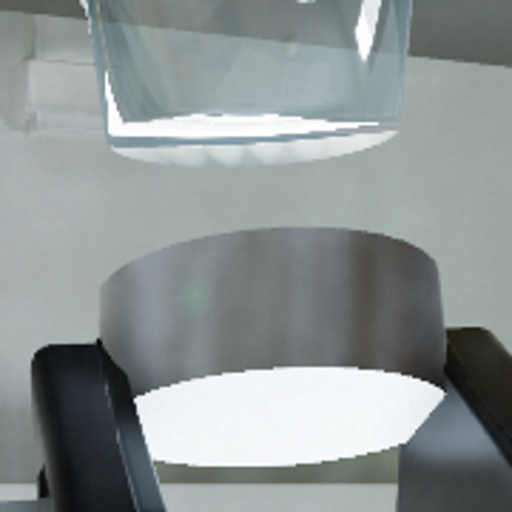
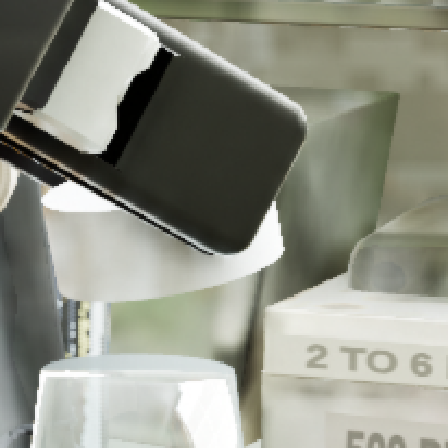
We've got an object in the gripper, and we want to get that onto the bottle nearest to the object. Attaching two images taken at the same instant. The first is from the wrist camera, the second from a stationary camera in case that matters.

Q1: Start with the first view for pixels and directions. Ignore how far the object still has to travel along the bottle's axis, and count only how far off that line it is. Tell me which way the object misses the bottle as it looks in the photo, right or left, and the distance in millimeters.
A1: Right, 0.6 millimeters
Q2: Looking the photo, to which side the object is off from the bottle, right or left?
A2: Right
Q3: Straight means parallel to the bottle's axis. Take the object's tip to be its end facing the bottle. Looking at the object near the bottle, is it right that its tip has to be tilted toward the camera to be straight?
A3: Yes
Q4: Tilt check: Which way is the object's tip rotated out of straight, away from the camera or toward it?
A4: The tip is rotated 11° away from the camera.
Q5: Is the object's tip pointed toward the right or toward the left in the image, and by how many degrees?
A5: Toward the left, 2°
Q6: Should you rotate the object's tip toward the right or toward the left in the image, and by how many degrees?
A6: Toward the right, 2°
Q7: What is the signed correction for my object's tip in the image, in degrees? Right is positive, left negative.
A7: 2°
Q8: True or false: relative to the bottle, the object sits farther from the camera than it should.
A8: True
